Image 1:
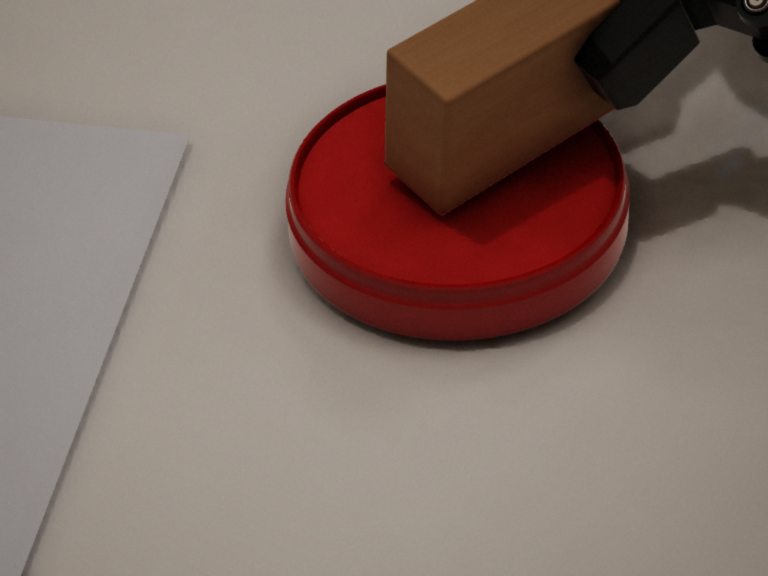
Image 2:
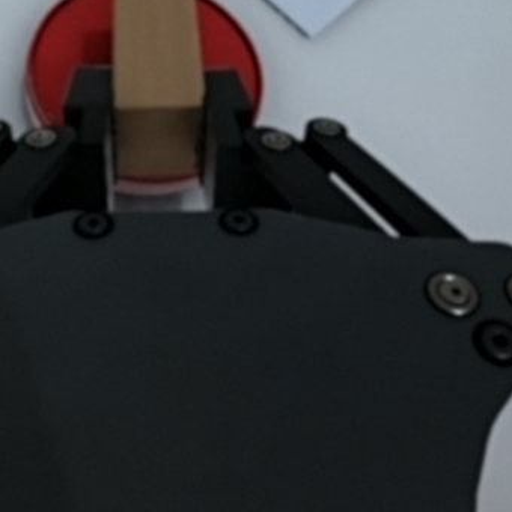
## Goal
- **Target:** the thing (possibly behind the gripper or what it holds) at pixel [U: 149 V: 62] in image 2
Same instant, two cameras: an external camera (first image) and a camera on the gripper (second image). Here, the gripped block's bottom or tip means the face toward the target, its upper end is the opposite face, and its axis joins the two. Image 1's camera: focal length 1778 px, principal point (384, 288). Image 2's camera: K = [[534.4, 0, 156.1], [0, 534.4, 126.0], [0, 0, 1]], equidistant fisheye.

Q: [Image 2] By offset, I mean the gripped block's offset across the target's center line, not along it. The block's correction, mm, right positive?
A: -2.8 mm

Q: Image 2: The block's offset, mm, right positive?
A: 2.8 mm

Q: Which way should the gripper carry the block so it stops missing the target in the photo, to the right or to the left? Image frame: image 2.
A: It should carry it to the left.

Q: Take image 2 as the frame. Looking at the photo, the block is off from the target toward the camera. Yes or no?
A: Yes

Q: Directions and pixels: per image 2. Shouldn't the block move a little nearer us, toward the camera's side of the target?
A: No

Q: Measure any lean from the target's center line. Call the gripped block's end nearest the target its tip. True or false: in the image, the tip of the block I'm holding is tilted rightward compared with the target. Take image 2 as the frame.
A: True
